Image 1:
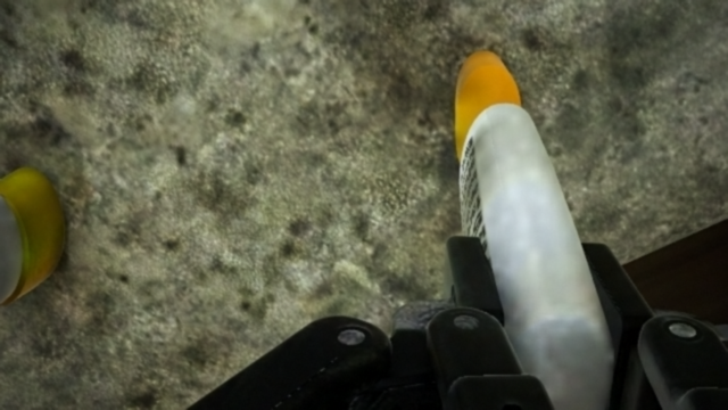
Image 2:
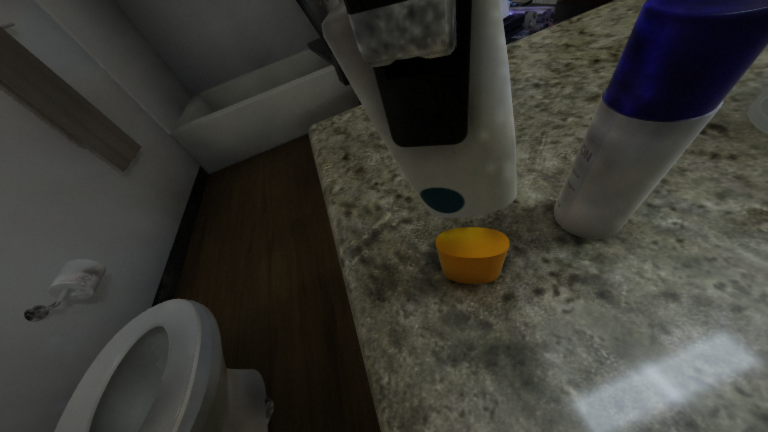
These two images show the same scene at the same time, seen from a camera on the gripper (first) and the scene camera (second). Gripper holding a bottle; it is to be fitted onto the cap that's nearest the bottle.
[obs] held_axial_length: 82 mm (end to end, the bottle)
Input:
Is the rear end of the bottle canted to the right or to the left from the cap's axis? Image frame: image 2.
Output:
left
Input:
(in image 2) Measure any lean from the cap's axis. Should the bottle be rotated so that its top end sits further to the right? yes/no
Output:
yes
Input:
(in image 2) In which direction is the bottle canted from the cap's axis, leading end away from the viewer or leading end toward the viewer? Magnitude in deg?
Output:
4° away
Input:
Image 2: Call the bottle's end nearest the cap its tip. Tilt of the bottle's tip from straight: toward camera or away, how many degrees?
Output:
Away, 4°
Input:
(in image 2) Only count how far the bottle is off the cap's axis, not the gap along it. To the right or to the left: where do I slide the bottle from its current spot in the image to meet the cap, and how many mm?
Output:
To the right, 1.6 mm
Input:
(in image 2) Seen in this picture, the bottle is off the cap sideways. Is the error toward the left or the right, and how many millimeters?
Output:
Toward the left, 1.6 mm
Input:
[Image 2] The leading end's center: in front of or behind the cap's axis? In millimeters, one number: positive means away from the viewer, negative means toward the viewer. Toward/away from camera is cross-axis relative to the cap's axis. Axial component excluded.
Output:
-0.4
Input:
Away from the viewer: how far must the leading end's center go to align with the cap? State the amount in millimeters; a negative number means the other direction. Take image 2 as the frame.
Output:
+0.4
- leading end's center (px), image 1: (498, 169)
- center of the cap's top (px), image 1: (488, 127)
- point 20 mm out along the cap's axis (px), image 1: (492, 146)
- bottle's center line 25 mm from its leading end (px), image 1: (510, 222)
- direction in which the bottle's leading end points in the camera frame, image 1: [0.03, -0.55, 0.84]
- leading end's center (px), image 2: (468, 198)
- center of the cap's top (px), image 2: (471, 241)
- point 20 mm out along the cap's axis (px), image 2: (471, 219)
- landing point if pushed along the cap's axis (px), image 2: (468, 242)
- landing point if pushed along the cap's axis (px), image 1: (489, 132)
